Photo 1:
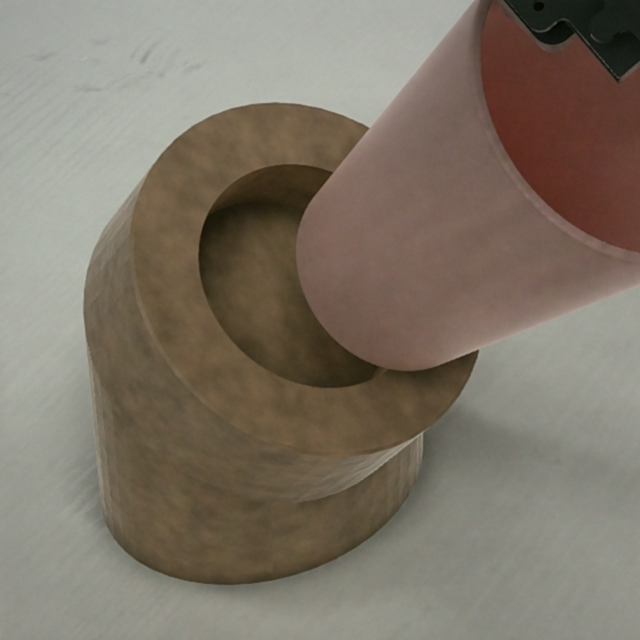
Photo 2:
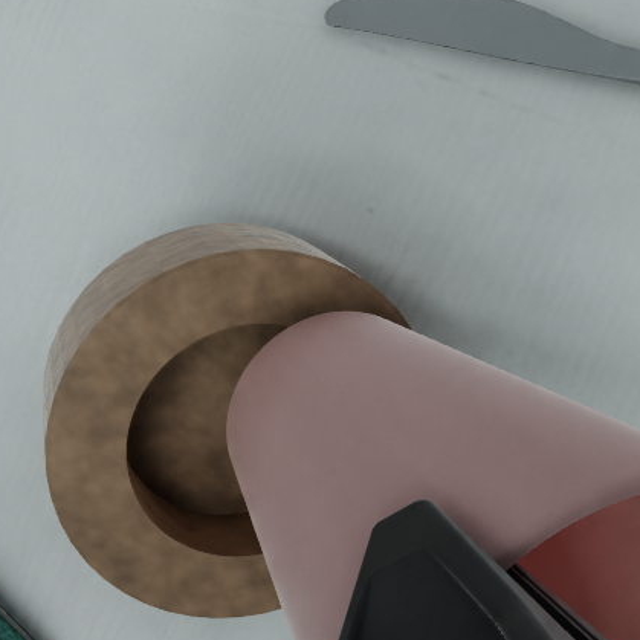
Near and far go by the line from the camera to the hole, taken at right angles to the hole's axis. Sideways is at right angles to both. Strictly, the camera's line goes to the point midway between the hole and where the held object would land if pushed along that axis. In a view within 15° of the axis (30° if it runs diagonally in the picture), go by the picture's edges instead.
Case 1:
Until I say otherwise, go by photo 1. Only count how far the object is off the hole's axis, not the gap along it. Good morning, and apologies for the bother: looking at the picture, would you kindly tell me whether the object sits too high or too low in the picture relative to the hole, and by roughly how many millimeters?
Too low, by 14.7 mm
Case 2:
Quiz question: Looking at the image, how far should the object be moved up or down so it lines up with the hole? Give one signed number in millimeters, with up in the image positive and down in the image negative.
+14.7 mm
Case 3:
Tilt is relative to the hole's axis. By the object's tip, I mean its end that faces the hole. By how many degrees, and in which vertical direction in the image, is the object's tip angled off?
4° up
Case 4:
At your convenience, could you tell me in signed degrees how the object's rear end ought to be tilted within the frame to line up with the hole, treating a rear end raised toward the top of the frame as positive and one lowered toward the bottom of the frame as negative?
+4°
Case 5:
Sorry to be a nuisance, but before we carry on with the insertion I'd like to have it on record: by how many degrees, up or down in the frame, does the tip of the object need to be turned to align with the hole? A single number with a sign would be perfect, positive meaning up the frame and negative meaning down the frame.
-4°
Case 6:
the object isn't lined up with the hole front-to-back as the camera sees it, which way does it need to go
forward, toward the camera
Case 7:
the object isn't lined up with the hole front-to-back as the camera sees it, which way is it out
back, away from the camera
